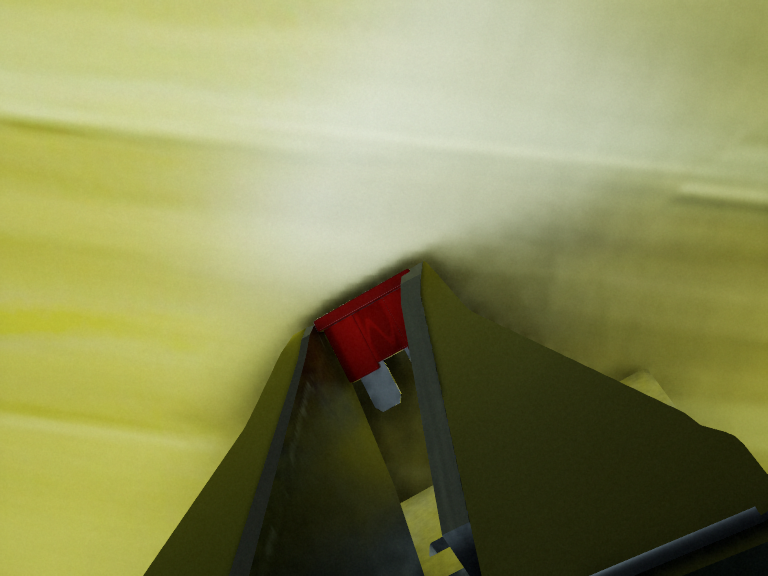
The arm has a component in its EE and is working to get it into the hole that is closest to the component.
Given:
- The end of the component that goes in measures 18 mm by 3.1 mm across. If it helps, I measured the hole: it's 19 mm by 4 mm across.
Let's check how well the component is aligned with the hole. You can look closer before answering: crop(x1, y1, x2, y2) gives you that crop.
crop(170, 116, 630, 576)
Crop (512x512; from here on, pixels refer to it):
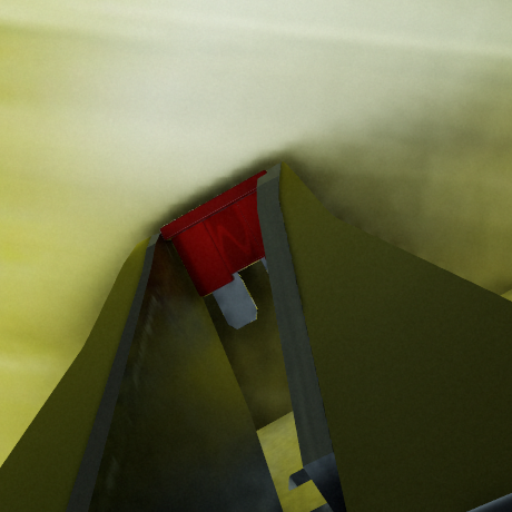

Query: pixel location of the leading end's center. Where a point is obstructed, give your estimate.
[272, 310]

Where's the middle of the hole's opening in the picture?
[341, 455]

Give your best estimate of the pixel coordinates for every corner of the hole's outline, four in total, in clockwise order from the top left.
[288, 475], [393, 419], [396, 434], [288, 491]

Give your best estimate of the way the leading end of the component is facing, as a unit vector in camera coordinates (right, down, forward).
[0.46, 0.88, -0.14]

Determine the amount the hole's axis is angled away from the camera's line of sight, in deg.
61°

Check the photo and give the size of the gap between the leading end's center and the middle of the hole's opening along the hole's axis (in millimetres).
23 mm

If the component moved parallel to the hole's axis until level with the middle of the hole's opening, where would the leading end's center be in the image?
[353, 426]

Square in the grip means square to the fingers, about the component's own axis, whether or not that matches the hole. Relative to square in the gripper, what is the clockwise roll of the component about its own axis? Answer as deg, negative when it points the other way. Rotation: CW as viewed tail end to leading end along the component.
0

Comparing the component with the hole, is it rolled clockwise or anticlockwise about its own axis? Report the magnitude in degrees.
anticlockwise, 1°

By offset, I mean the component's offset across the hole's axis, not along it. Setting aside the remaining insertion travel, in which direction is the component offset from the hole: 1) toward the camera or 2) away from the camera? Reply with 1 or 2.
2

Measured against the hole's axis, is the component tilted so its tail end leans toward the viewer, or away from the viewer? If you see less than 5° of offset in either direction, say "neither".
away
